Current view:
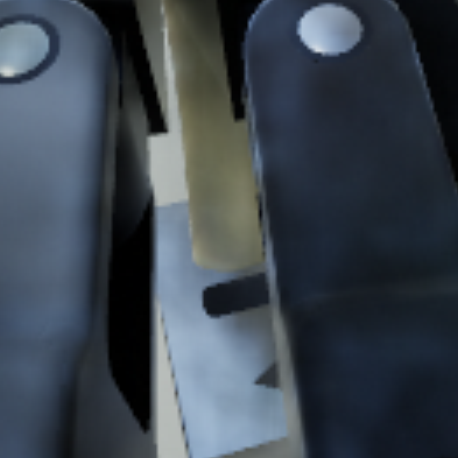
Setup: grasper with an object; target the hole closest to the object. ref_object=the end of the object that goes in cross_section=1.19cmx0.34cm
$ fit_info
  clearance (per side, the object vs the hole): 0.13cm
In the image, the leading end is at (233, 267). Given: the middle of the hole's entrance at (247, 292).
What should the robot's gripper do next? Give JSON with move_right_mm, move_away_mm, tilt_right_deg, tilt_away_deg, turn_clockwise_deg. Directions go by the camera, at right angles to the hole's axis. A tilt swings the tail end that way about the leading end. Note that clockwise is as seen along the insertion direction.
{"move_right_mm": 2.0, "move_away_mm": -2.7, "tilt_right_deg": 1, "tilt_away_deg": -9, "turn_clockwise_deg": -11}

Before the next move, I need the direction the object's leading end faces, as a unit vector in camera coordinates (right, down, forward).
[0.02, 0.84, 0.55]

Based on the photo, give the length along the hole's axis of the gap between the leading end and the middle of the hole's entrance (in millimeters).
3.2 mm

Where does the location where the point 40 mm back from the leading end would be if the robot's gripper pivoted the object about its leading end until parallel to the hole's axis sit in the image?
(219, 85)

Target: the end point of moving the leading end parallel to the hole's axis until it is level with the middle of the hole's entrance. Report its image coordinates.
(234, 279)
